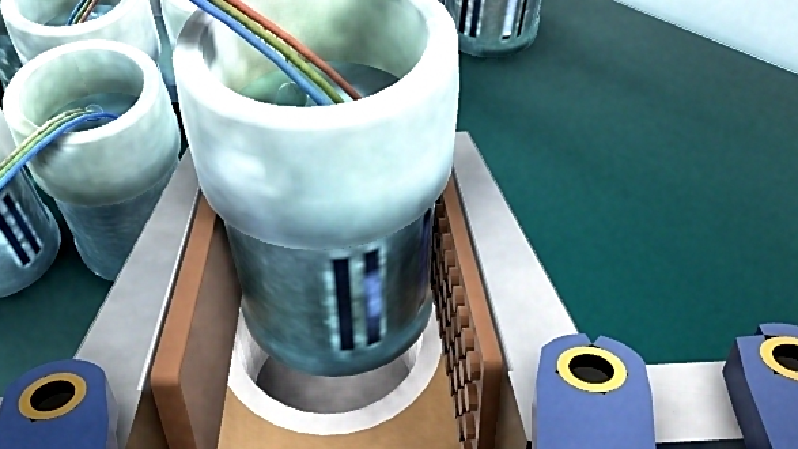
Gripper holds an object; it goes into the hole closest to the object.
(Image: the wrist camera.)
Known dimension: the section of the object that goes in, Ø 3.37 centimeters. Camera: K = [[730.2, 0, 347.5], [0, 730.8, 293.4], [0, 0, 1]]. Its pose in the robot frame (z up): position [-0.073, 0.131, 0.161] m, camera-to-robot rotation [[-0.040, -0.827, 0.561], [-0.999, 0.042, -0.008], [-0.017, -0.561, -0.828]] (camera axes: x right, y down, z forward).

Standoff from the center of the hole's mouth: 10 mm
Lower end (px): (337, 297)
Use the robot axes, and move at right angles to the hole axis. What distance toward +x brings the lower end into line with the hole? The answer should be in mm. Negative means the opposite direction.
0
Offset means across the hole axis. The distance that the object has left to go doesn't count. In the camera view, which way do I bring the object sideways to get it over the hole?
To the left
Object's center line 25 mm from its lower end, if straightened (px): (332, 203)
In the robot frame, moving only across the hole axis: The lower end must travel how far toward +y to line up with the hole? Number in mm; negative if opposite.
2
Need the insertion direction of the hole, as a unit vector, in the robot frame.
[0.00, 0.00, -1.00]
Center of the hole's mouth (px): (329, 328)
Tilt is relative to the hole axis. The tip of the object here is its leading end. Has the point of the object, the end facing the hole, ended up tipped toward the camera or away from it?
Toward the camera
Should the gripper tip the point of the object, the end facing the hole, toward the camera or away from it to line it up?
Away from it
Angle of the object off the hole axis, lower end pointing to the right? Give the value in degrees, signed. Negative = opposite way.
1.3
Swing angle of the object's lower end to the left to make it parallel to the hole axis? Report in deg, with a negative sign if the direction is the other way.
1.3
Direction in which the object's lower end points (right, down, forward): [0.04, 0.62, 0.79]
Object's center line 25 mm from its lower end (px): (328, 195)
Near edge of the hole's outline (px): (334, 414)
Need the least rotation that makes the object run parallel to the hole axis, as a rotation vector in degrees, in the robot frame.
[1, -4, 0]
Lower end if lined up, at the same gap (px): (327, 299)
